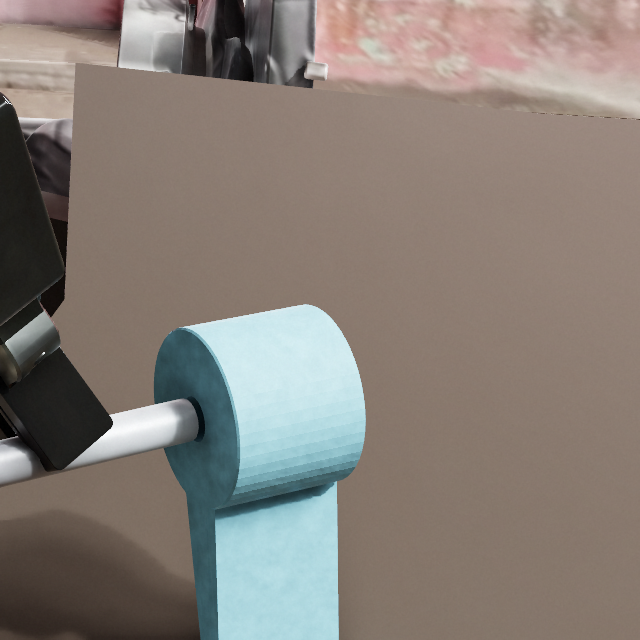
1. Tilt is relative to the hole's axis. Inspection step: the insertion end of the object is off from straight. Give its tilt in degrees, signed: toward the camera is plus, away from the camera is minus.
-4°

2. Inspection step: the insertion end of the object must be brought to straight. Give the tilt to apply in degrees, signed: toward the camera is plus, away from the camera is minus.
4°

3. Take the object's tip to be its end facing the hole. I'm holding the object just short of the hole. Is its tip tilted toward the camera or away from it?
Away from the camera.
